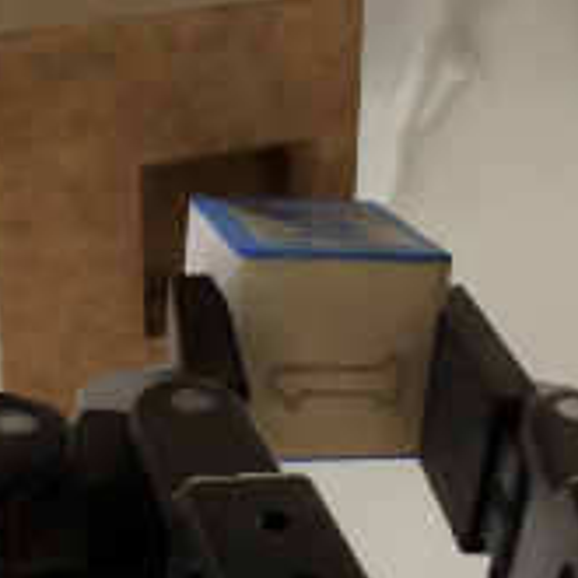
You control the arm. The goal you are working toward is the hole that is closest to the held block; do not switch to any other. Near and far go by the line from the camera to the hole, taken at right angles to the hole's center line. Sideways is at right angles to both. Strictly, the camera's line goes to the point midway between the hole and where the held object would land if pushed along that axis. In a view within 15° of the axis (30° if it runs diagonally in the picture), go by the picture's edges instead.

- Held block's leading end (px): (275, 291)
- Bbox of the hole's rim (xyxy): [139, 136, 321, 340]
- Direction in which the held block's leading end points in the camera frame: [-0.09, -0.30, 0.95]
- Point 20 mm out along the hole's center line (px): (285, 294)
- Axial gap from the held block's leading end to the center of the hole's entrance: 14.8 mm
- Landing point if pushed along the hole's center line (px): (238, 251)
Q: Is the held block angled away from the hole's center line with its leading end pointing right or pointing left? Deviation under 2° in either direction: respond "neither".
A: neither
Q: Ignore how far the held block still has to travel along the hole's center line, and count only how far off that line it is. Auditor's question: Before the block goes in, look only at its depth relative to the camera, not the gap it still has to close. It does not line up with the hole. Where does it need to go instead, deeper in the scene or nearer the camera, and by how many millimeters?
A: Nearer the camera, 2.4 mm
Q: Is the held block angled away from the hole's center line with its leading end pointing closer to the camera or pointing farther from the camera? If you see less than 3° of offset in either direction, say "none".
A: Farther
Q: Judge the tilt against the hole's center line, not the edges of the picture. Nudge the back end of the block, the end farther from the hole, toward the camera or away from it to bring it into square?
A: Away from it
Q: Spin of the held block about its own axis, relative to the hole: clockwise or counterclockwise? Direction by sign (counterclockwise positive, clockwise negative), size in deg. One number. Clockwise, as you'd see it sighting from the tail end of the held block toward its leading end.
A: -8
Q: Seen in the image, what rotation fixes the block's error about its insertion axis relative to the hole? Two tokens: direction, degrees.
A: anticlockwise 8
